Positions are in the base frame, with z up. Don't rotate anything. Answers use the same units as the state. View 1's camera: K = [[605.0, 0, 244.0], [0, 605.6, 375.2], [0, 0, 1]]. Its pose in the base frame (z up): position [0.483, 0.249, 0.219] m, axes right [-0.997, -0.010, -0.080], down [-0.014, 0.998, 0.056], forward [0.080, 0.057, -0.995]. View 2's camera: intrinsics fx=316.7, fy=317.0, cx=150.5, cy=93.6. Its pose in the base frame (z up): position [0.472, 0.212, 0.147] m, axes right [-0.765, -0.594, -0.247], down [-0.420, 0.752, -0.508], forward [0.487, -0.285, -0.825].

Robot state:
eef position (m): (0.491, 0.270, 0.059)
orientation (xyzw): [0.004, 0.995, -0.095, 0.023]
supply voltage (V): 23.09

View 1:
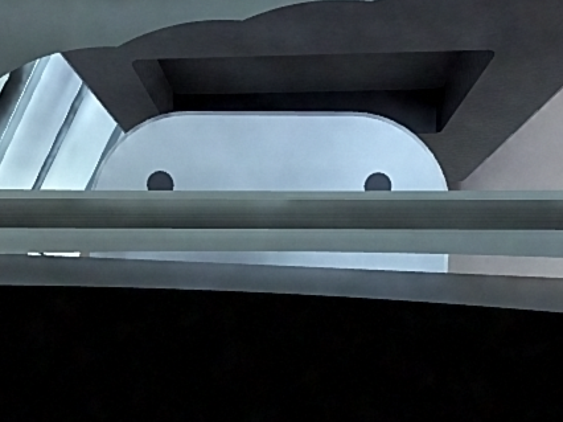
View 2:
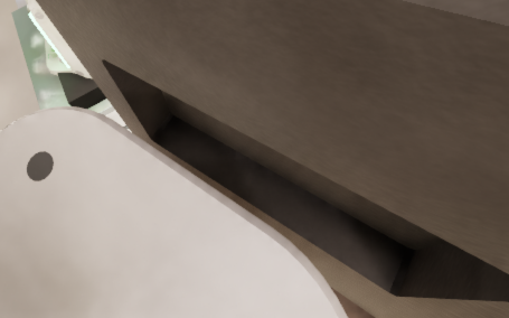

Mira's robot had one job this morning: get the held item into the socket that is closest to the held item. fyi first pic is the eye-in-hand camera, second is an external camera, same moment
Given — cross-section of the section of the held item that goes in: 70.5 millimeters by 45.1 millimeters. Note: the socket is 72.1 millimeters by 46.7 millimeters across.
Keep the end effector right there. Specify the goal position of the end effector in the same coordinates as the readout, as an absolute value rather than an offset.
(0.491, 0.270, 0.059)

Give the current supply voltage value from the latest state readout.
23.09 V
